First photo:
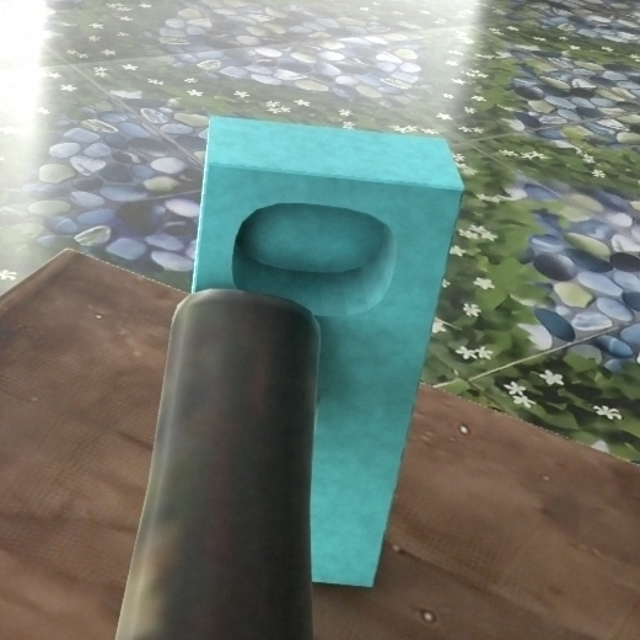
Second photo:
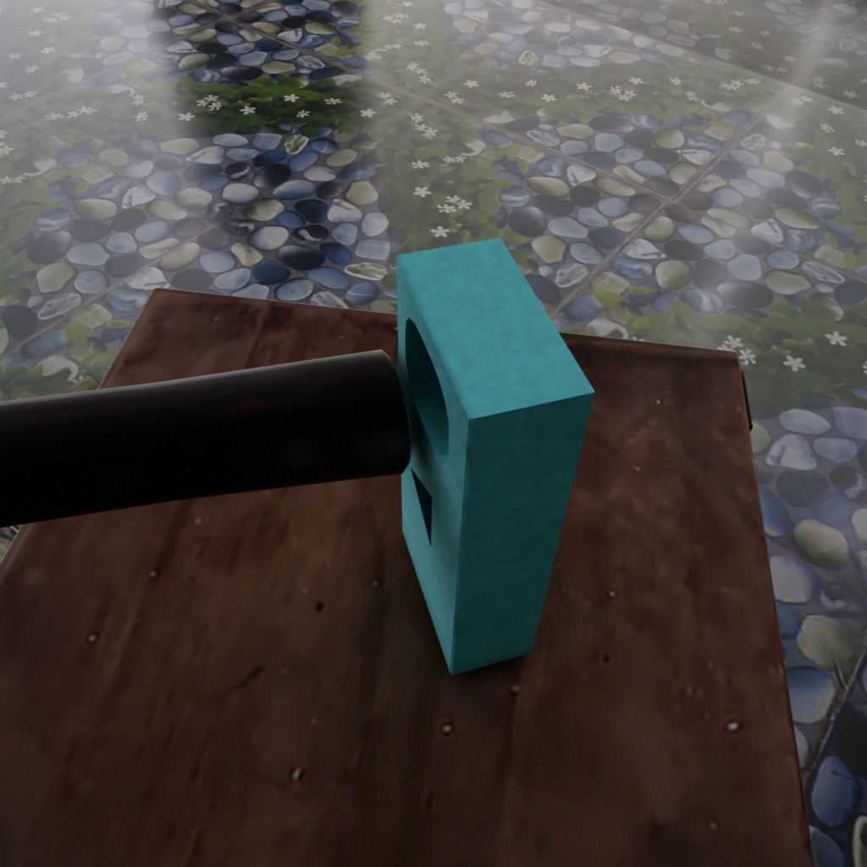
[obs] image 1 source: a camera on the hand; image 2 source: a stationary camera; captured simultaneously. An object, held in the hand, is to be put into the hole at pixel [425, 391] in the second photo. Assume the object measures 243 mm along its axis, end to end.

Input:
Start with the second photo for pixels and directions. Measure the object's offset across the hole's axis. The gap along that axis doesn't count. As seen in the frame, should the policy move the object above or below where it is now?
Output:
Above
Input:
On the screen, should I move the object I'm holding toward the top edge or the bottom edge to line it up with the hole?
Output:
top
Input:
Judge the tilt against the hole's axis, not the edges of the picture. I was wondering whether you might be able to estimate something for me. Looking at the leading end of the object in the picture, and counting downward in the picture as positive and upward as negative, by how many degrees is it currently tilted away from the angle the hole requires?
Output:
+4°
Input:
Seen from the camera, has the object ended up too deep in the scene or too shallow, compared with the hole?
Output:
Too deep
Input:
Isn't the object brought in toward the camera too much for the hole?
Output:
No
